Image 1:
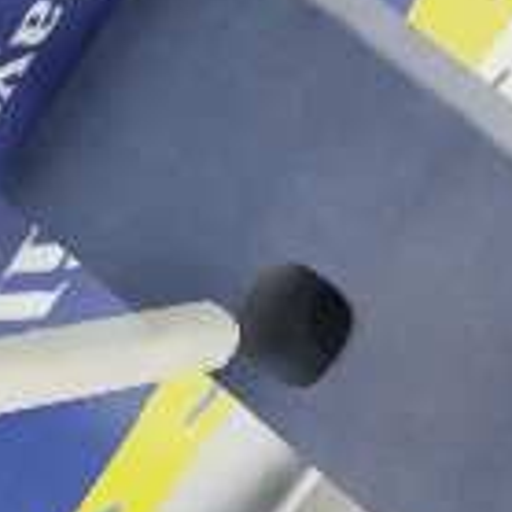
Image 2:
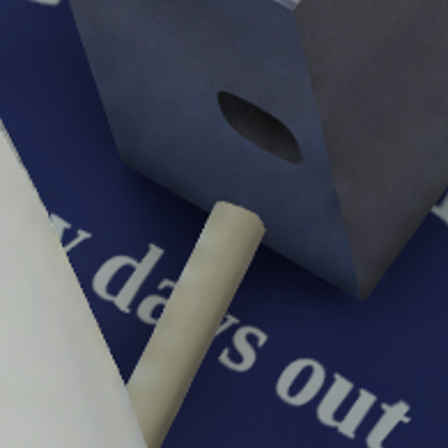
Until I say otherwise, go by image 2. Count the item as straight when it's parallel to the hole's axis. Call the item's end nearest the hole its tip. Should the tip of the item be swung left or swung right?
It should be swung right.

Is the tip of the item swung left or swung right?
It's swung left.

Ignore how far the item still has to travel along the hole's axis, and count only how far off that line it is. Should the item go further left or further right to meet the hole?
left

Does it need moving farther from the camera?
No.

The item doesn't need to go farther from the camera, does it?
No, it doesn't.
